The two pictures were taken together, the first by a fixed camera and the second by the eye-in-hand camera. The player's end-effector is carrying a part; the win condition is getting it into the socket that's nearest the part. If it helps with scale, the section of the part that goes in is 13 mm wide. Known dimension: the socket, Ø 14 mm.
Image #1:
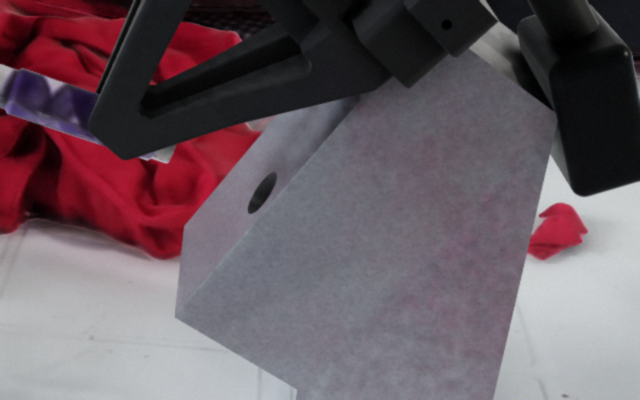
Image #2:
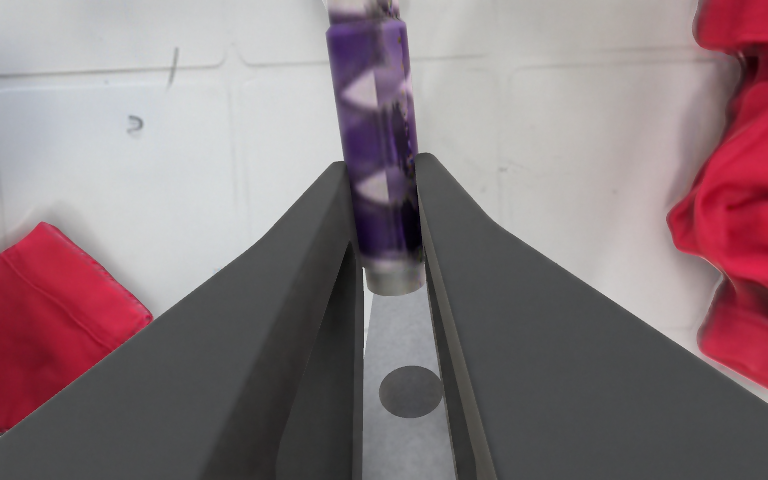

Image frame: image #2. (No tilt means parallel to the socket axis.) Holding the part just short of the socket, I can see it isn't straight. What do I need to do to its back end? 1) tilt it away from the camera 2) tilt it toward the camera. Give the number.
2
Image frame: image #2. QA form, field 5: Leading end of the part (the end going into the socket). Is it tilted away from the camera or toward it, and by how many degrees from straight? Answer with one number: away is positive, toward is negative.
-15°
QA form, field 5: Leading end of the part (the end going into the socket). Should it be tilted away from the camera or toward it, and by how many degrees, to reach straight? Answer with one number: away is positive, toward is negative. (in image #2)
15°
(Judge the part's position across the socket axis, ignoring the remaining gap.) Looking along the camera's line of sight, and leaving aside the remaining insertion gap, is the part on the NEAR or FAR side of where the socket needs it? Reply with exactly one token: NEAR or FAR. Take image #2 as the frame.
FAR
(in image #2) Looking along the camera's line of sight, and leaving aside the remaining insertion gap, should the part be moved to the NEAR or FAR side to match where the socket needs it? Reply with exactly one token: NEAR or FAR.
NEAR
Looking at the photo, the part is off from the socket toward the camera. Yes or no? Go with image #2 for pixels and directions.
No
